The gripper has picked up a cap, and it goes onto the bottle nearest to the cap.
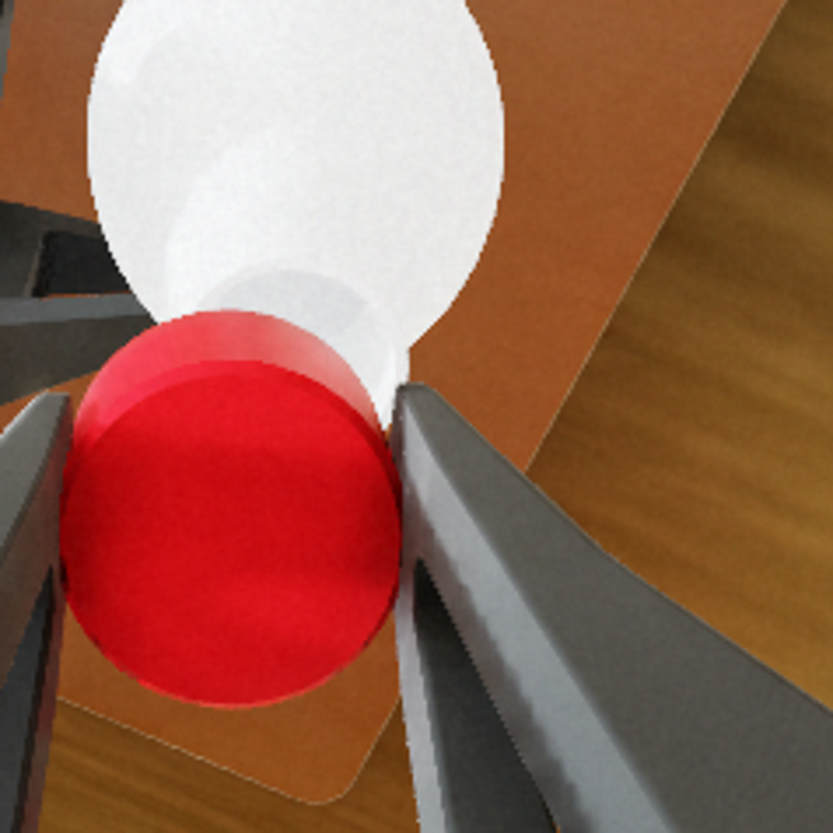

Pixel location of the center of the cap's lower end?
(227, 464)
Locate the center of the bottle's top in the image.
(292, 366)
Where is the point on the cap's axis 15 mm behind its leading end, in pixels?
(231, 538)
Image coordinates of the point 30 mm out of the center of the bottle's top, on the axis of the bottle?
(292, 533)
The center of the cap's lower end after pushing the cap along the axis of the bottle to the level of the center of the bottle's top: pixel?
(234, 395)
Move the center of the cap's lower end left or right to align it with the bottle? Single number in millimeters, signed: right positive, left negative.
6
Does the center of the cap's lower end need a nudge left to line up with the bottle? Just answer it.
No
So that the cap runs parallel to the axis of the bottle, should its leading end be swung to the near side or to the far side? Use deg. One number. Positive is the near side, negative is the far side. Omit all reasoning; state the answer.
8.0
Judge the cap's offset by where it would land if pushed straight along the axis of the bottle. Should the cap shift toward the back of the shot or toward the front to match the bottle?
Toward the front
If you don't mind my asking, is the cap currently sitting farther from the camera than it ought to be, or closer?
farther
